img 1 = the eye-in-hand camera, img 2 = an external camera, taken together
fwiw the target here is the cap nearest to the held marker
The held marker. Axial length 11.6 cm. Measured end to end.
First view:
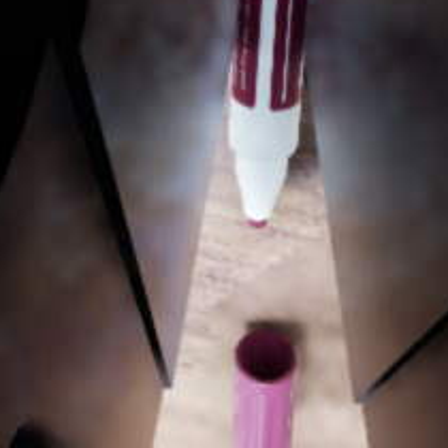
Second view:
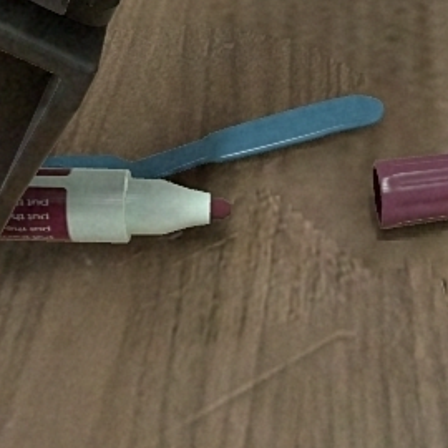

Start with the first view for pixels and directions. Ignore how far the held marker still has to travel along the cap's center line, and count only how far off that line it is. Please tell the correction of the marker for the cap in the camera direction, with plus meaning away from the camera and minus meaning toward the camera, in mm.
+7 mm

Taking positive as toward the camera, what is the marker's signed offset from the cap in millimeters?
+7 mm

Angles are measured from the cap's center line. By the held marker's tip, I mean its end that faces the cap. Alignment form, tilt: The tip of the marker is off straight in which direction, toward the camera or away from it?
The tip is off straight by 12° away from the camera.

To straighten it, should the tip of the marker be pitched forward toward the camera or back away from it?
The tip should be pitched forward toward the camera.

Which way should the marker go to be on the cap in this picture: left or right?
right

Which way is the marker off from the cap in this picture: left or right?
left

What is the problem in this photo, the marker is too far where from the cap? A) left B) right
A
